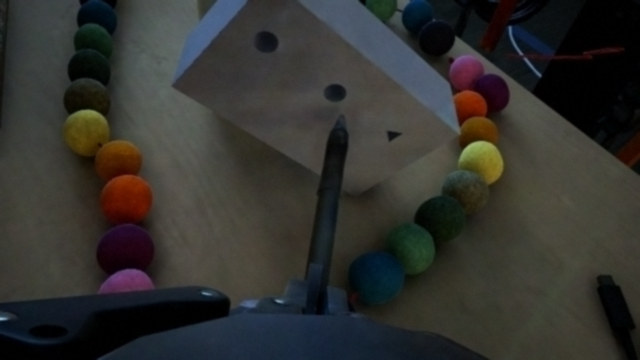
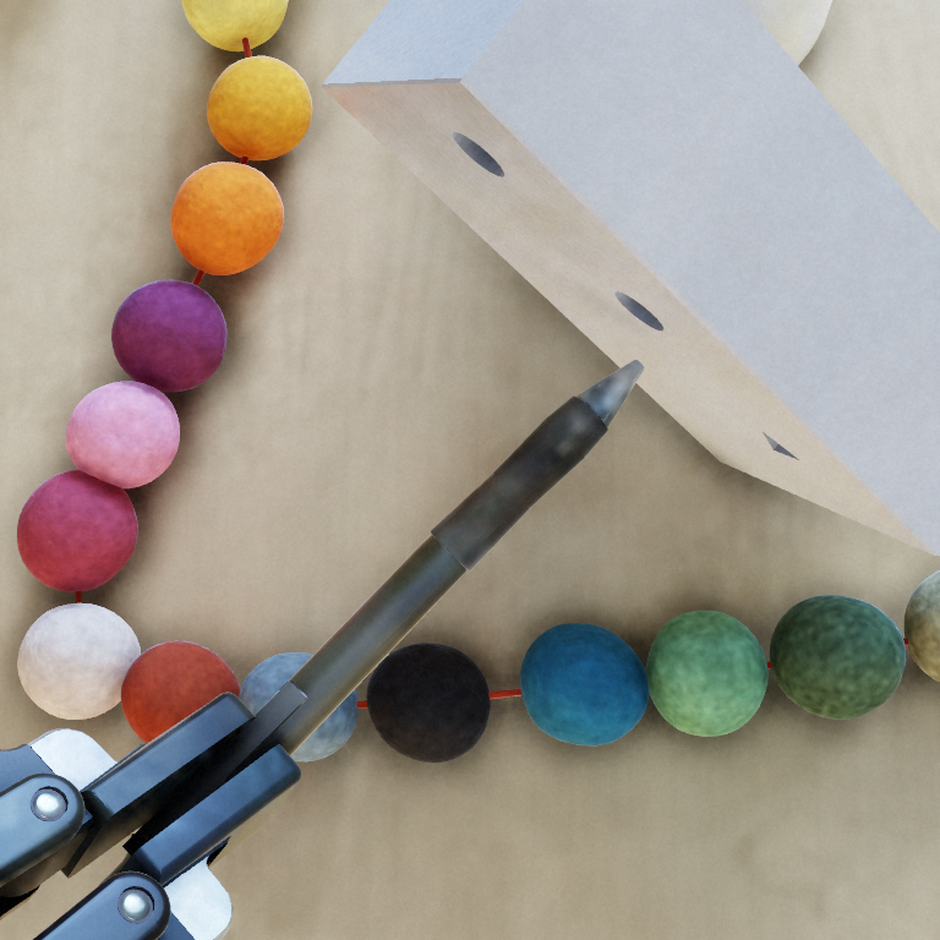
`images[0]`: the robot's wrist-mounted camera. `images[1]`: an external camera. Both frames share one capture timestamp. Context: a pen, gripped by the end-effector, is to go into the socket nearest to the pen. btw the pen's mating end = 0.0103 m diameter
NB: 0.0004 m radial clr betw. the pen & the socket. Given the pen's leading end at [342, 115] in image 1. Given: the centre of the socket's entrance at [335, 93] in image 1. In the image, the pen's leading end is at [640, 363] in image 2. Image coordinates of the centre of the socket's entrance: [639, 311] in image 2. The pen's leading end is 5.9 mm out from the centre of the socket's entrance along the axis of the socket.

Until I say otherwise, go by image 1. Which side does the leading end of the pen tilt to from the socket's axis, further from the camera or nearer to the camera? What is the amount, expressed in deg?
1 degree further
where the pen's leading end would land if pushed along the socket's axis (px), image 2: [659, 338]
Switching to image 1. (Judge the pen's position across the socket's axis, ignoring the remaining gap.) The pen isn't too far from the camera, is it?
Yes, it is.
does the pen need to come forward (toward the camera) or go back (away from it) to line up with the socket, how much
forward, 9 mm
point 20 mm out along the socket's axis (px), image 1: [334, 122]
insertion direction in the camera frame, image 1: [0.02, -0.78, 0.62]
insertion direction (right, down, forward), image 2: [0.62, -0.78, 0.05]
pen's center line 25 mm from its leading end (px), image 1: [336, 153]
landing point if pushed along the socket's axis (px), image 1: [342, 107]
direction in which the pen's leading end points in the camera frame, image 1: [0.13, -0.77, 0.63]
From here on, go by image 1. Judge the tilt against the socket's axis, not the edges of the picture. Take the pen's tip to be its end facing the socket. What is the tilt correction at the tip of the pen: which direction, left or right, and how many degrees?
Left, 6°
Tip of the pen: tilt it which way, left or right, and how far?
6° to the left
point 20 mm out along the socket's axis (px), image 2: [571, 397]
